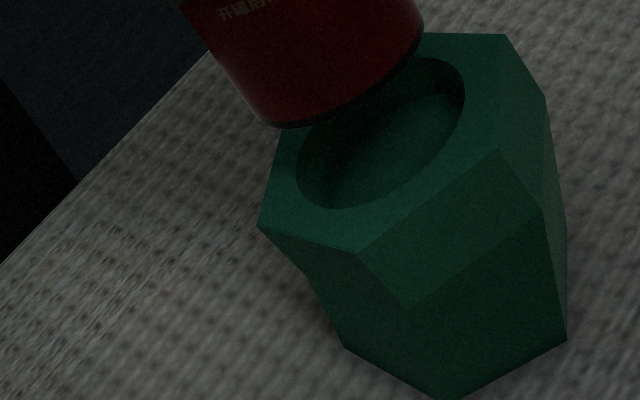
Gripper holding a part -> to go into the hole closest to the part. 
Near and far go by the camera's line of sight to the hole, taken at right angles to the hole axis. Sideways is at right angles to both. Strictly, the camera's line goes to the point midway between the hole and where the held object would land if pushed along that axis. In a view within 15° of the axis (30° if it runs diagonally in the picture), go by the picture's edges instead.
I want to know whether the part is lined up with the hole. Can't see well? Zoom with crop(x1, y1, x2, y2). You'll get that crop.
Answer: crop(180, 0, 520, 340)
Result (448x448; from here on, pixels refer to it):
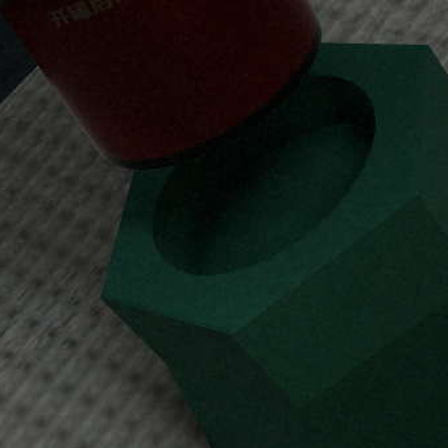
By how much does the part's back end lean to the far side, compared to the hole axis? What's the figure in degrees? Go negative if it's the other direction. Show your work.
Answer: Leading end at [206, 83]
10 mm back along its center line: [183, 46]
If it were straight, that would be at [179, 49]
The difference has a component of 0.4 px to the far side
At about 2.29 px/mm, that's 0.4 / 2.29 = 0.2 mm
Its back end leans asin(0.2 / 10) = 1° that way, so its leading end points to the near side
Final answer: 1
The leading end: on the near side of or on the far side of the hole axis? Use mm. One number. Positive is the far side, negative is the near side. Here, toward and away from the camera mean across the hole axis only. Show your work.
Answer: Leading end at [206, 83], hole at [259, 171]
Gap along the axis ≈ 18.9 mm
Pushed straight in, it lands at [254, 144]
Its miss has a component of 23.7 px to the far side
Scale that way ≈ 2.58 px/mm
Offset = 23.7 / 2.58 = 9.2 mm
Final answer: 9.2
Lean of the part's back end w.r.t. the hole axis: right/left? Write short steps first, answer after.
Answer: Leading end at [206, 83]
10 mm back along its center line: [183, 46]
If it were straight, that would be at [179, 49]
The difference has a component of 5.4 px right
At about 4.99 px/mm, that's 5.4 / 4.99 = 1.1 mm
Its back end leans asin(1.1 / 10) = 6° that way, so its leading end points left
Final answer: Right
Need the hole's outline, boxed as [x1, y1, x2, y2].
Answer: [152, 75, 375, 274]
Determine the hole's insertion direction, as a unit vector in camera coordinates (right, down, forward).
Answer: [0.56, 0.61, 0.56]
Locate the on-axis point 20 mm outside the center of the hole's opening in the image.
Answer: [206, 106]
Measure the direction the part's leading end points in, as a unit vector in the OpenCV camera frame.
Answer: [0.48, 0.68, 0.56]
